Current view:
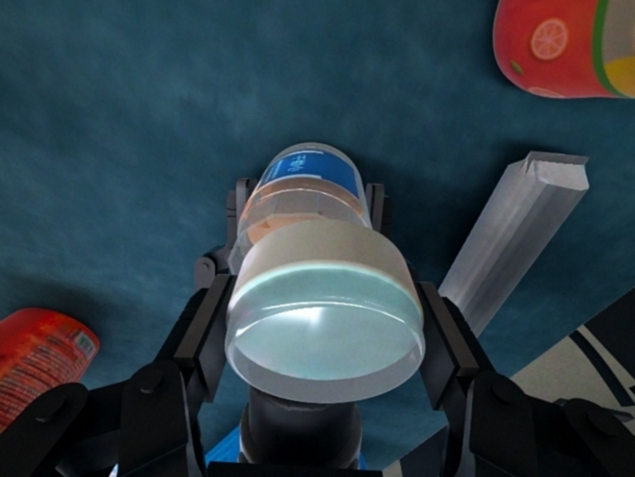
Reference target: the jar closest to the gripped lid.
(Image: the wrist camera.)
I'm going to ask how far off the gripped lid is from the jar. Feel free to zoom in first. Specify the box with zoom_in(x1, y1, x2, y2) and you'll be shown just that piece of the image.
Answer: zoom_in(180, 110, 480, 410)
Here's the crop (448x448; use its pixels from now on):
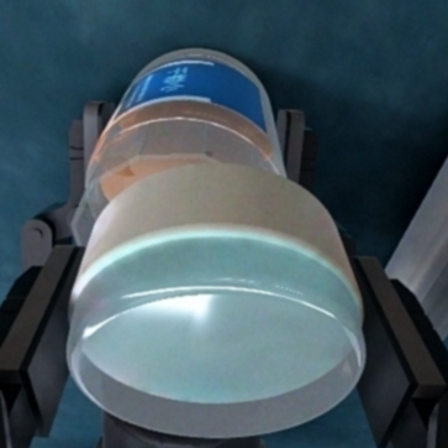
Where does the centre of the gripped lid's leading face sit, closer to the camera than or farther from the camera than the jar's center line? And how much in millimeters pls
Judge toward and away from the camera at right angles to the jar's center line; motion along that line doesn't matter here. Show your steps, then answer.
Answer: Leading end at (214, 264), jar at (180, 246)
Gap along the axis ≈ 4.1 mm
Pushed straight on, it lands at (214, 254)
Its miss has a component of 5.2 px farther from the camera
Scale that way ≈ 2.62 px/mm
Offset = 5.2 / 2.62 = 2.0 mm
So: 2.0 mm farther
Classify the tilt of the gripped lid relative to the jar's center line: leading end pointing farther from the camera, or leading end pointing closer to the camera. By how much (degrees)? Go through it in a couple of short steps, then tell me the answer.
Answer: If it were straight, the gripped lid would be seen about 45° from end-on
It's seen about 48° from end-on
Its back end leans 48 - 45 = 3° farther from the camera, so its leading end points closer to the camera
So: 3 degrees closer
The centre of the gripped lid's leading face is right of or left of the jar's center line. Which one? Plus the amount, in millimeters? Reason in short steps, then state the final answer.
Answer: Leading end at (214, 264), jar at (180, 246)
Gap along the axis ≈ 4.1 mm
Pushed straight on, it lands at (214, 254)
Its miss has a component of 34.3 px right
Scale that way ≈ 3.54 px/mm
Offset = 34.3 / 3.54 = 9.7 mm
So: 9.7 mm right
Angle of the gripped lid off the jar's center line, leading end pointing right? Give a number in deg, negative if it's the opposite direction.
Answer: -2
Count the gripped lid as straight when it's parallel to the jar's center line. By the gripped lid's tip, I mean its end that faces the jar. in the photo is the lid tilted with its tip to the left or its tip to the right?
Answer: left
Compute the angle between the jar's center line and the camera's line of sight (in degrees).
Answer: 43
